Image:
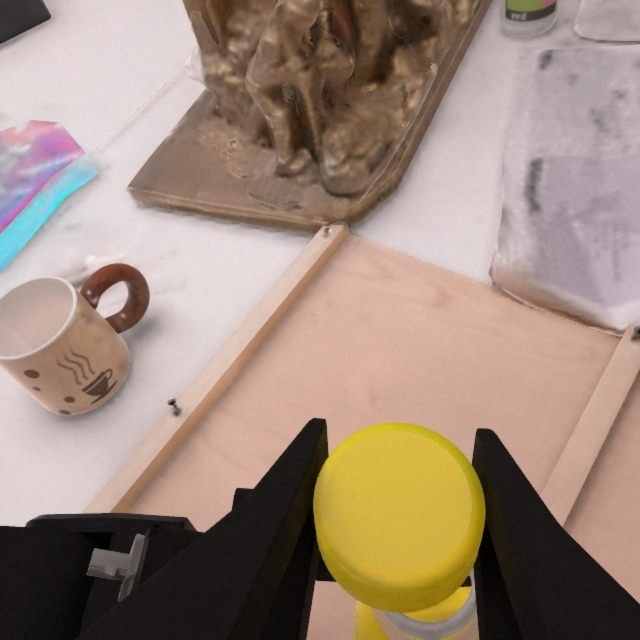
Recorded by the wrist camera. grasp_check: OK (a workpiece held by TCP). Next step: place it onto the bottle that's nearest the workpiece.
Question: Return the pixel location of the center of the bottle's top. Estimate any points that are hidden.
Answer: (425, 572)
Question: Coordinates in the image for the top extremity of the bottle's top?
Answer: (420, 519)
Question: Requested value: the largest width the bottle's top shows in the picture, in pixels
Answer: 112 px
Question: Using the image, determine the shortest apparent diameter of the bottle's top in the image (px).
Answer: 104 px
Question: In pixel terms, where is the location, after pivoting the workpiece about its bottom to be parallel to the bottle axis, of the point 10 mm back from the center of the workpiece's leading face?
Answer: (390, 510)
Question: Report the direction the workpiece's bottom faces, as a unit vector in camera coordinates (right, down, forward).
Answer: [0.09, 0.56, 0.83]
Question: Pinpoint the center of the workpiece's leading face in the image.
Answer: (396, 526)
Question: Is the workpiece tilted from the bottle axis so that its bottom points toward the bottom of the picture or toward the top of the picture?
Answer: up
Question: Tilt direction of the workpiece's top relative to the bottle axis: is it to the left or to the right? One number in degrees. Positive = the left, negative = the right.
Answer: -7
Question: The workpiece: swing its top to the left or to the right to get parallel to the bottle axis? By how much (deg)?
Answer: left, 7°
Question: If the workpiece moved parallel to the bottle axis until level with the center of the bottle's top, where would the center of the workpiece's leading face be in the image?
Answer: (412, 571)
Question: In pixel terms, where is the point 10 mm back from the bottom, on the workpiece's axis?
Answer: (397, 511)
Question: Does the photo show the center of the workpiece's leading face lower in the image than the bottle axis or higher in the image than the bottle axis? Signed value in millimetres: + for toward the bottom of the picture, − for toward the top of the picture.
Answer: -0.4
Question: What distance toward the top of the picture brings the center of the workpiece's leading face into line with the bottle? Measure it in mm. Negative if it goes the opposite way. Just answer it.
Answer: -0.4
